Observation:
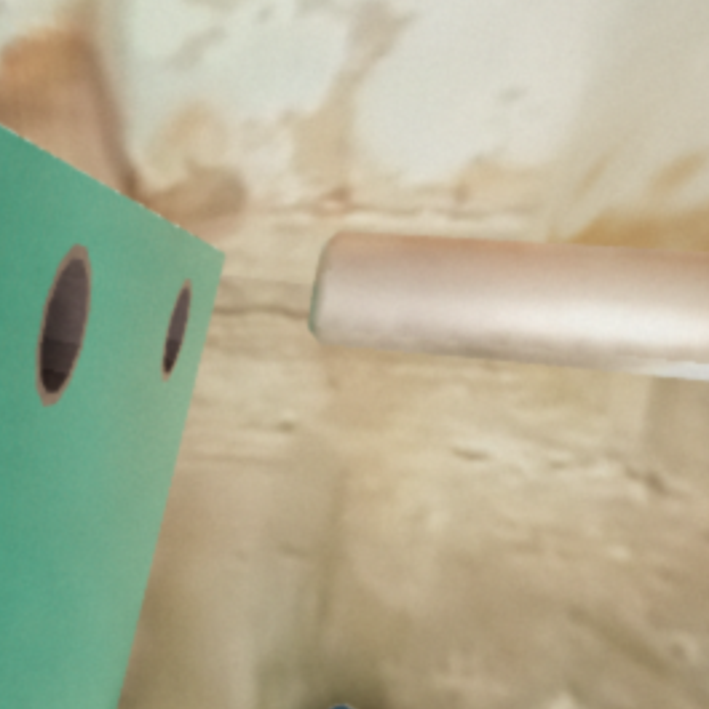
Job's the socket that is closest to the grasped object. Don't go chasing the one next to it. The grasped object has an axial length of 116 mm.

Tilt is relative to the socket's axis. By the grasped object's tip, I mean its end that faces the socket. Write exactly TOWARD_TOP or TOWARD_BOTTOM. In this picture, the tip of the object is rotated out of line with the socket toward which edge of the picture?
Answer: TOWARD_BOTTOM
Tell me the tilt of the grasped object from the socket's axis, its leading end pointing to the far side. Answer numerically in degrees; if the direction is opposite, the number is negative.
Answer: 0.3
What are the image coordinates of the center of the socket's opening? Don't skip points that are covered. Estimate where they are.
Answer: [65, 327]
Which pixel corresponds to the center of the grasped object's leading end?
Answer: [315, 287]
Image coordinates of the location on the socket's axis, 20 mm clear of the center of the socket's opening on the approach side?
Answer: [262, 368]
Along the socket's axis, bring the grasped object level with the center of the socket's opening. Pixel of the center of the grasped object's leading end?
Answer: [82, 245]
